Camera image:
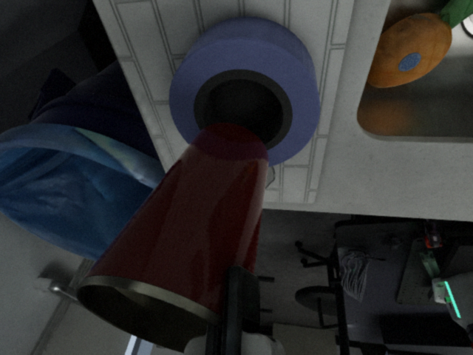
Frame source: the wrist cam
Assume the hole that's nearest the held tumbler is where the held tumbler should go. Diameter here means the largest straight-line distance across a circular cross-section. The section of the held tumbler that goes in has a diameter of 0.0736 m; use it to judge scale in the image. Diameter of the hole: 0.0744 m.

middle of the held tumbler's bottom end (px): (230, 156)
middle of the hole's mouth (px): (242, 117)
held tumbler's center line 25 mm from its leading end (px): (222, 174)
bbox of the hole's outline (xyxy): [202, 79, 283, 148]
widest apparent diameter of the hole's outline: 82 px
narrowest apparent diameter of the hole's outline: 68 px
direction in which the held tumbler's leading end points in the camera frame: [0.24, -0.66, 0.71]
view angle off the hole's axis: 35 deg
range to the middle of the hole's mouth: 23.8 cm
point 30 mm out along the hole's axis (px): (237, 138)
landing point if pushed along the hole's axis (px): (235, 134)
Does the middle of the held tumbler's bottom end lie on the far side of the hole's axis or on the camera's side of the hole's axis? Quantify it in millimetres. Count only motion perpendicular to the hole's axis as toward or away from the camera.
20.5 mm to the far side
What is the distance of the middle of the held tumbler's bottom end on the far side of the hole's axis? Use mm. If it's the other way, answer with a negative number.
20.5
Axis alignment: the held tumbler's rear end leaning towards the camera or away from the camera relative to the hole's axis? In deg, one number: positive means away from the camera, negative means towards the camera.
-4
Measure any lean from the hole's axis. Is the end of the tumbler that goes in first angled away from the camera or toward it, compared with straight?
away
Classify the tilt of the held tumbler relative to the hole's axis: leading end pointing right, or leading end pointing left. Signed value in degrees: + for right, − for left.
7
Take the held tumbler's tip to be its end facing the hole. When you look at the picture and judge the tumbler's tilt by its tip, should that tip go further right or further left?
The tip should go further left.
